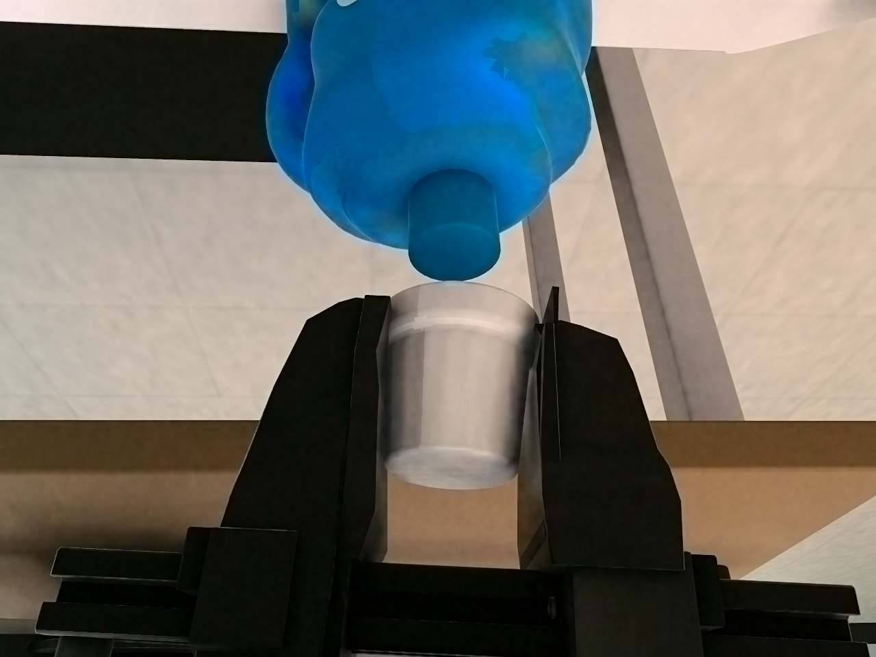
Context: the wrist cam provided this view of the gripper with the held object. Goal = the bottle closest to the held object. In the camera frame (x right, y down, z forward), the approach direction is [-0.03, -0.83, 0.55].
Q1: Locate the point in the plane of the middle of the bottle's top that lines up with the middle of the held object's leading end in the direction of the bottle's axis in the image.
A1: (455, 255)
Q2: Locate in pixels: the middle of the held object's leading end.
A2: (459, 321)
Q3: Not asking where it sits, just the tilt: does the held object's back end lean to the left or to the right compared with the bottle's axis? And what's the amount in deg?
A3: left, 5.9 degrees
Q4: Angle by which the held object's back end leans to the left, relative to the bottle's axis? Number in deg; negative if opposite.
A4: 5.9
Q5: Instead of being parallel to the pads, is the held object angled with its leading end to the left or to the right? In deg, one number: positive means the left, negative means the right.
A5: -1.1
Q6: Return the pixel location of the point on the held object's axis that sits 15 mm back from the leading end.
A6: (453, 411)
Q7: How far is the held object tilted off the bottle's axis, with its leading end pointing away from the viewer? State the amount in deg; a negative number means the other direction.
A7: -4.9
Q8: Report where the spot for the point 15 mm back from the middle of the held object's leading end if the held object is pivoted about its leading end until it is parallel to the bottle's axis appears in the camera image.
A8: (464, 408)
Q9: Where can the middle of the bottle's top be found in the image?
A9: (454, 255)
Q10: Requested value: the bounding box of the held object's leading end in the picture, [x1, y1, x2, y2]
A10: [379, 278, 539, 357]
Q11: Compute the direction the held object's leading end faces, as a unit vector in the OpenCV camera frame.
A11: [0.07, -0.88, 0.47]
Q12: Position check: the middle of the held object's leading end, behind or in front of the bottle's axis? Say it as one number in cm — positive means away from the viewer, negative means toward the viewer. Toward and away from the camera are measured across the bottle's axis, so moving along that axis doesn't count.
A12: 0.01
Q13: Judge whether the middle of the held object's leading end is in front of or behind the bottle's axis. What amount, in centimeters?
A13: behind, 0.01 cm
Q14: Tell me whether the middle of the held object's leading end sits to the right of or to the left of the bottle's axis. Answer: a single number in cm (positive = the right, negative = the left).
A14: 0.01
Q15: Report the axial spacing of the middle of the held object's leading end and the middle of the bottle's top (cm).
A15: 1.33 cm
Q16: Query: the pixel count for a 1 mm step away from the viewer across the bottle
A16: 3.8
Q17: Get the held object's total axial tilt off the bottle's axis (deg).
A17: 7.7 degrees
